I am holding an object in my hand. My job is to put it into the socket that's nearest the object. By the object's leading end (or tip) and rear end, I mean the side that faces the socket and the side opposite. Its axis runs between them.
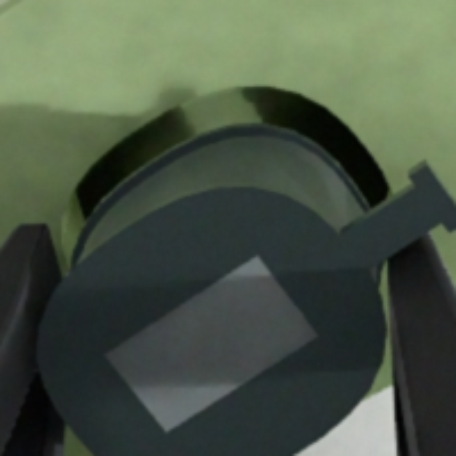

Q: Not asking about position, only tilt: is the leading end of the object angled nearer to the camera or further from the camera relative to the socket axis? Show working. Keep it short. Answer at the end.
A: If it were straight, the object would be seen about 32° from end-on
It's seen about 23° from end-on
Its rear end leans 32 - 23 = 9° nearer to the camera, so its leading end points further from the camera
Answer: Further
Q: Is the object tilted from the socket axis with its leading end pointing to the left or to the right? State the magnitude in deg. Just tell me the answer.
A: 3° right
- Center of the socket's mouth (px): (229, 231)
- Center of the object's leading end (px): (227, 264)
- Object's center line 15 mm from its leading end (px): (215, 322)
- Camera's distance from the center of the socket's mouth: 17.7 cm
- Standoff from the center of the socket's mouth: 6.6 mm
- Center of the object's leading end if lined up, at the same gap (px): (226, 262)
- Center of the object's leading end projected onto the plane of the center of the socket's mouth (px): (230, 233)
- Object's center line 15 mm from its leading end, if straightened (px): (220, 343)
